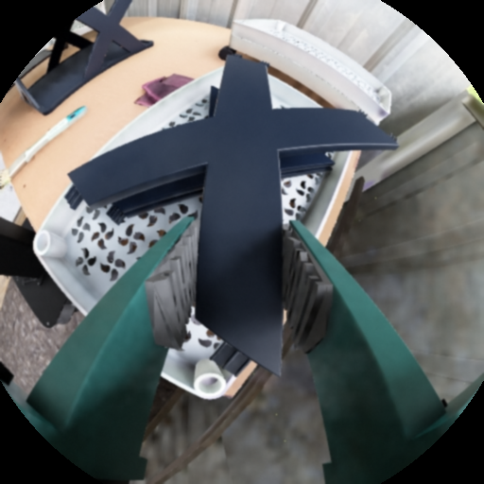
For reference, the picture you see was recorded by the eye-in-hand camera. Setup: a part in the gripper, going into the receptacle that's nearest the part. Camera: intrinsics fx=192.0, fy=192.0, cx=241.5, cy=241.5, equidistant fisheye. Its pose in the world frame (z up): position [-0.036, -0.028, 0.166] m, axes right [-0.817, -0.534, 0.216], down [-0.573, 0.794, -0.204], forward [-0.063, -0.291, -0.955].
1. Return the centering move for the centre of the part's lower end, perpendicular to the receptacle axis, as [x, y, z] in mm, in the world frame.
[12.1, -12.1, 0.0]
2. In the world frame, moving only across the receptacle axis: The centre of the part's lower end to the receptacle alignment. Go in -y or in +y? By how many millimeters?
12.1 mm -y
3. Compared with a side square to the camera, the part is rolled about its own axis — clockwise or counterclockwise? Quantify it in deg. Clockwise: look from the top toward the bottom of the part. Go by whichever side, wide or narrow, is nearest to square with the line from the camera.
36 degrees clockwise
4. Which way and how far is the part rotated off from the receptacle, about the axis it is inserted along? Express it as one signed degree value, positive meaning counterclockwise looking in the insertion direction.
-5°
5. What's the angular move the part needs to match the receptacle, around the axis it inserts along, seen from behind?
5 degrees counterclockwise
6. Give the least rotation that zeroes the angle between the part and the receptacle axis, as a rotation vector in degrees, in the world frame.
[5, -10, 0]
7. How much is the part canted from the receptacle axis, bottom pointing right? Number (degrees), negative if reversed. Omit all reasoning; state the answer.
11
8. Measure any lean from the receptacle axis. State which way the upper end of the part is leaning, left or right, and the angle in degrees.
Left, 11 degrees
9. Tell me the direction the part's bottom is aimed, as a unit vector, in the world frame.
[-0.17, -0.09, -0.98]
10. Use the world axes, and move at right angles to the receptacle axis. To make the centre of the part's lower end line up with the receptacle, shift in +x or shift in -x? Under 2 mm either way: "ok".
+x
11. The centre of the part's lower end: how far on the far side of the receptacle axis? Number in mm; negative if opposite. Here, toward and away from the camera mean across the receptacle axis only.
-15.8
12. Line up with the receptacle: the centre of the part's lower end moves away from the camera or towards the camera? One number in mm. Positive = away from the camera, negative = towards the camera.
15.8
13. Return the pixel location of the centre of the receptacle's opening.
(226, 155)
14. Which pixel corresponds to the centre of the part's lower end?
(242, 140)
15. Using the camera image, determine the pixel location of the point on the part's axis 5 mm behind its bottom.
(243, 133)
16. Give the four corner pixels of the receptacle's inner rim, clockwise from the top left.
(32, 244), (238, 62), (355, 135), (214, 398)
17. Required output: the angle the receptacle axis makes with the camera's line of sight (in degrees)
38
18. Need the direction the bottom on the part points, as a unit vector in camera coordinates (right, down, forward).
[-0.03, 0.23, 0.97]
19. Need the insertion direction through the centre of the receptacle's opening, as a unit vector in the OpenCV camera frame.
[-0.22, 0.20, 0.95]
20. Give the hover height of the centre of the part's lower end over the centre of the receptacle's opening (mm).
35.9
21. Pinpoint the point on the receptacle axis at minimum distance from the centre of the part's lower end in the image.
(236, 119)
